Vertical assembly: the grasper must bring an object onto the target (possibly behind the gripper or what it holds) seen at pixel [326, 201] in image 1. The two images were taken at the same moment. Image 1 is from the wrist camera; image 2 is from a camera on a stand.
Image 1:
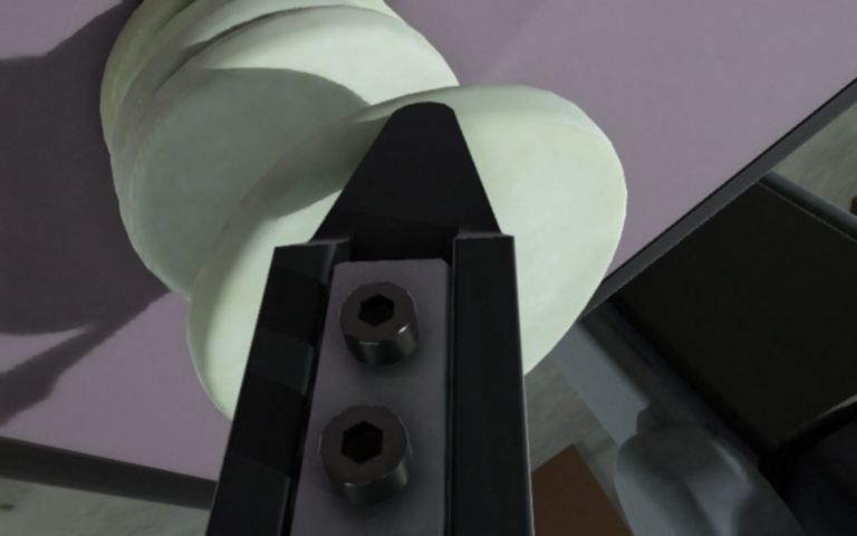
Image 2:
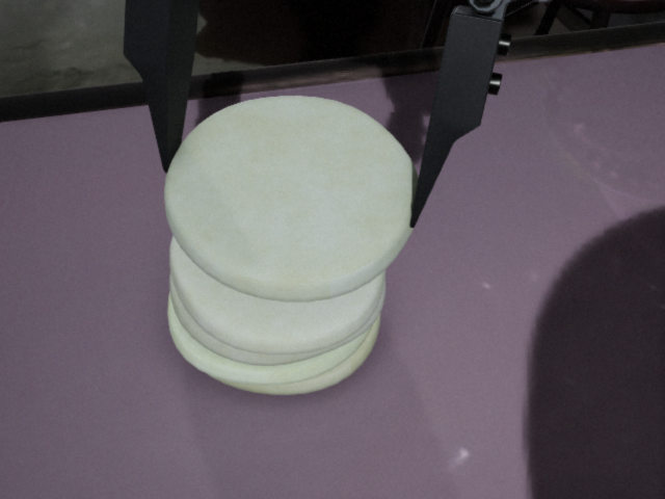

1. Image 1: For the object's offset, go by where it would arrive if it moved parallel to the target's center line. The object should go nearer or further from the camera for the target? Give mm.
Further, 5.2 mm.
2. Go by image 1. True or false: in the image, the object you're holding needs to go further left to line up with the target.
True
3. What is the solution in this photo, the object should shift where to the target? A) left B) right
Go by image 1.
A
